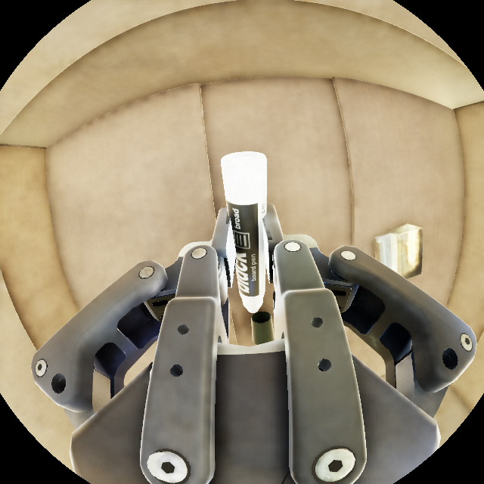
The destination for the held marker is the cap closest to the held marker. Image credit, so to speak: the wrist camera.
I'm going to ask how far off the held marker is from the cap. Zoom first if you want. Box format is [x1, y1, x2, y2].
[190, 240, 300, 350]
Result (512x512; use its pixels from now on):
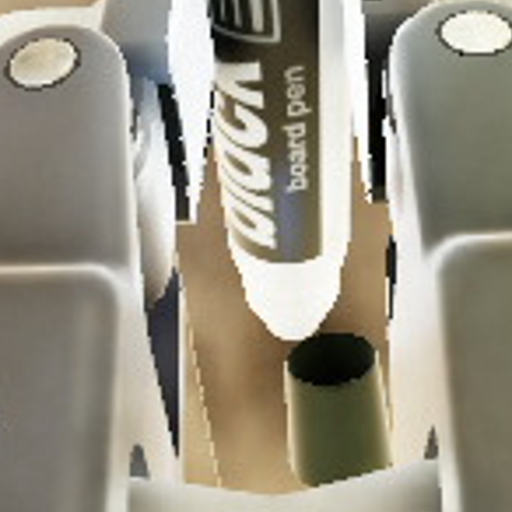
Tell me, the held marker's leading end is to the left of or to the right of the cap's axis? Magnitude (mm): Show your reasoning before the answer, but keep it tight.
Leading end at [293, 319], cap at [331, 359]
Gap along the axis ≈ 6.7 mm
Pushed straight in, it lands at [297, 351]
Its miss has a component of 32.1 px to the left
Scale that way ≈ 6.05 px/mm
Offset = 32.1 / 6.05 = 5.3 mm
Answer: Left, 5.3 mm
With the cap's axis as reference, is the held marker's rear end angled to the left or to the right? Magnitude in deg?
Right, 3°
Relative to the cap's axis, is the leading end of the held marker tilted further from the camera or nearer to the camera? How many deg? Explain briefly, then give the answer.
If it were straight, the held marker would be seen about 56° from end-on
It's seen about 31° from end-on
Its rear end leans 56 - 31 = 25° nearer to the camera, so its leading end points further from the camera
Answer: Further, 25°
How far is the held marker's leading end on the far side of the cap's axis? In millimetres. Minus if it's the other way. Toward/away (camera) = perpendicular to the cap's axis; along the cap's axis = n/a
3.4
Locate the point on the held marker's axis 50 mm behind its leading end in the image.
[281, 107]
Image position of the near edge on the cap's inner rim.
[335, 386]
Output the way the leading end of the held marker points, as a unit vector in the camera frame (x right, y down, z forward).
[0.07, 0.77, 0.63]
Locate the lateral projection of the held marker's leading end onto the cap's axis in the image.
[327, 326]
